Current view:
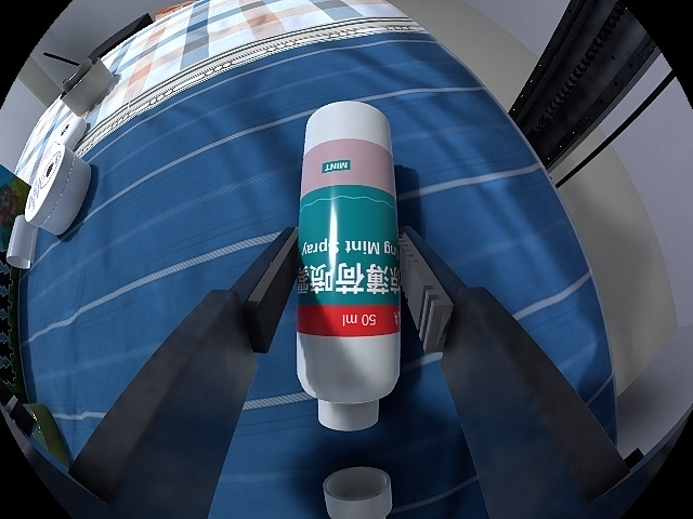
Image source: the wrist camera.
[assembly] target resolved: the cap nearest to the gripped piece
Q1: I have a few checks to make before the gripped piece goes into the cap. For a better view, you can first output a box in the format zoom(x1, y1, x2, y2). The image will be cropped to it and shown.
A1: zoom(80, 89, 510, 519)
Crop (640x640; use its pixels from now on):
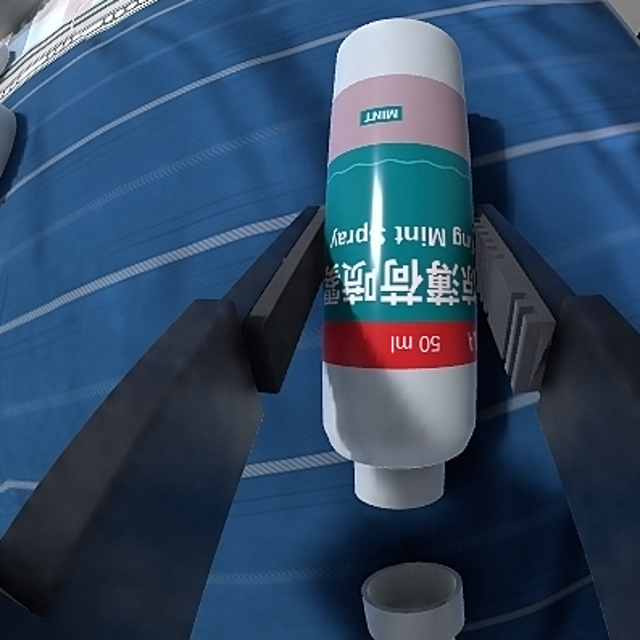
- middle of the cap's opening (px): [411, 585]
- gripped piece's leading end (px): [399, 489]
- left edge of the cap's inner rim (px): [366, 589]
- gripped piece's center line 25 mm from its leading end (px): [399, 388]
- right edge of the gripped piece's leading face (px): [443, 487]
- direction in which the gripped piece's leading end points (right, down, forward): [0.00, 0.99, -0.17]
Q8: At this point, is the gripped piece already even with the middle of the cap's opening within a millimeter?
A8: no
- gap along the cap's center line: 27.5 mm
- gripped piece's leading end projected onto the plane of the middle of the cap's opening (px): [410, 582]
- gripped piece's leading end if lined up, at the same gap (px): [400, 492]
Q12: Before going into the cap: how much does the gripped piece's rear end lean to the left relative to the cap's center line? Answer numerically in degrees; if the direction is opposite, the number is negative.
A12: -6
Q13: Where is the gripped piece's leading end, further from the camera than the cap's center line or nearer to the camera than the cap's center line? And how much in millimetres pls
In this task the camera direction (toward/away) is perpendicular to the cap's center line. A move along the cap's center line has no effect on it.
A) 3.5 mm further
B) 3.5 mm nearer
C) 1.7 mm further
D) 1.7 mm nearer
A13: C
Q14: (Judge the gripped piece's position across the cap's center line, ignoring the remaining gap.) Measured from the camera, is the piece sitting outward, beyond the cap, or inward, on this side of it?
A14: Outward
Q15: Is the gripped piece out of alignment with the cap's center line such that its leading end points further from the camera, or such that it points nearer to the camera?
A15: further
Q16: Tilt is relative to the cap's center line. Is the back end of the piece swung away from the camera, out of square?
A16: No
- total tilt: 8°
